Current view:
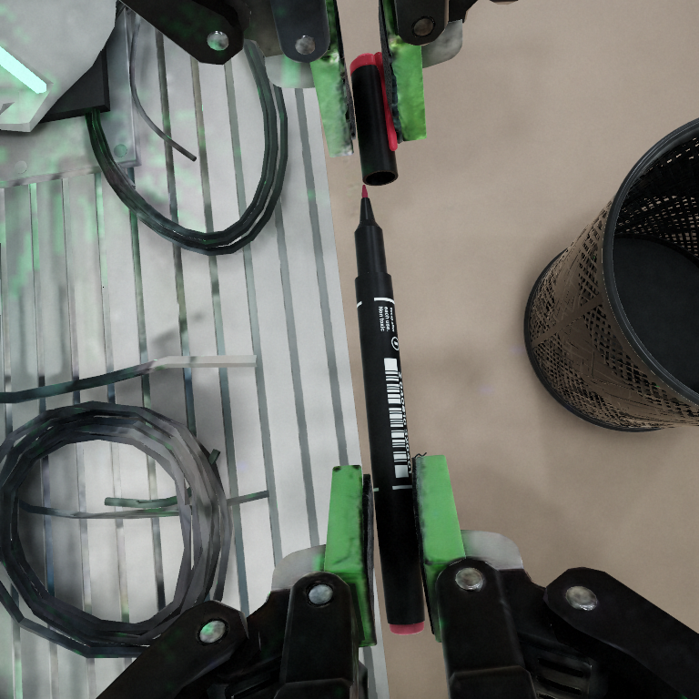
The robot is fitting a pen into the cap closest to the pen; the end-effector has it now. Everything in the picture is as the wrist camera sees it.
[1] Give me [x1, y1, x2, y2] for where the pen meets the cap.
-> [300, 150, 430, 280]
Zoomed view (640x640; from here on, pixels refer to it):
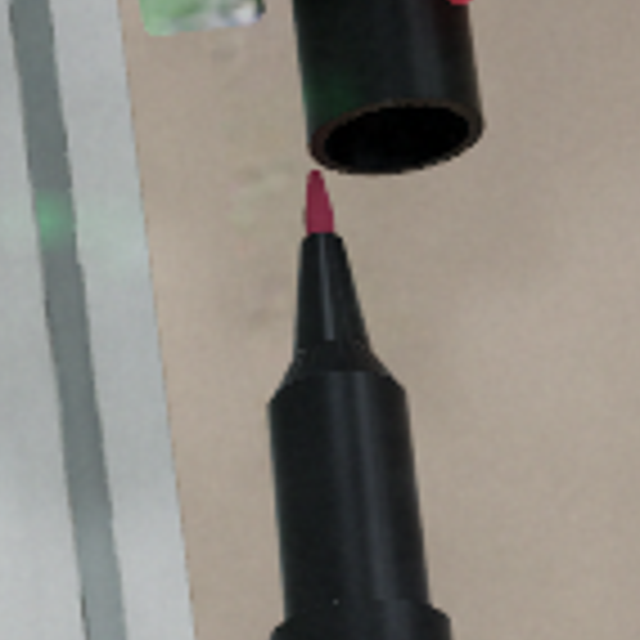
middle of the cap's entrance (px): (396, 138)
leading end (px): (314, 170)
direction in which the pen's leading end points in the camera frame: [-0.08, -0.96, 0.27]
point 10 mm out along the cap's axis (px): (415, 294)
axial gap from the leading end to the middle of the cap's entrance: 0.3 mm
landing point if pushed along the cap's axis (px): (313, 165)
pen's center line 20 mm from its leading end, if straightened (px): (352, 480)

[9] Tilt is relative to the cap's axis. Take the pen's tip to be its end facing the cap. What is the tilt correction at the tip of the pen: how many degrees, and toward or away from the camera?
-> 8° toward the camera

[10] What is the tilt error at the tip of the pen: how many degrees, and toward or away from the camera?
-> 8° away from the camera

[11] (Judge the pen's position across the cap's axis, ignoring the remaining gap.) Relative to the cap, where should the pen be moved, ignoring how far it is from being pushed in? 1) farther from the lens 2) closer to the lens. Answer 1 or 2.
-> 2

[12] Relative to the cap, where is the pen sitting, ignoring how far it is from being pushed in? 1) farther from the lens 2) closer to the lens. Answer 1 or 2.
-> 1
